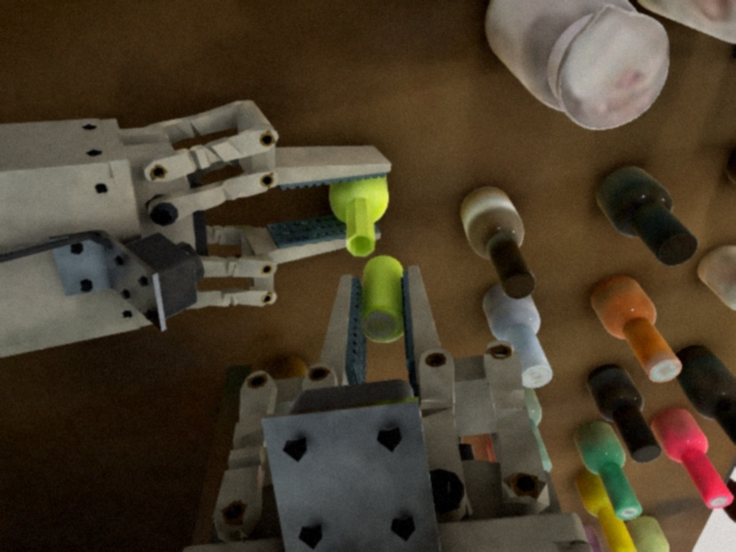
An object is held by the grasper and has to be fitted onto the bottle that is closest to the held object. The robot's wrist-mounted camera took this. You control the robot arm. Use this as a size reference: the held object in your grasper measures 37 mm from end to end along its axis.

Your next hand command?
Tilt the object's tail end 3.2° right and 3.3° farther from the camera, pivoting on its leading end. Shift the object 8.6 mm left and 5.2 mm closer to the camera. Then push it straight on.
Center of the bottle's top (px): [361, 245]
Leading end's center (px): [383, 271]
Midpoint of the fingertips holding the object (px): [383, 295]
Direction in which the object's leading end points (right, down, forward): [0.02, -0.54, 0.84]
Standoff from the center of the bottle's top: 14.2 mm
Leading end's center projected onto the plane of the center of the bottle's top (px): [381, 253]
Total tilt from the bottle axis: 4.6°
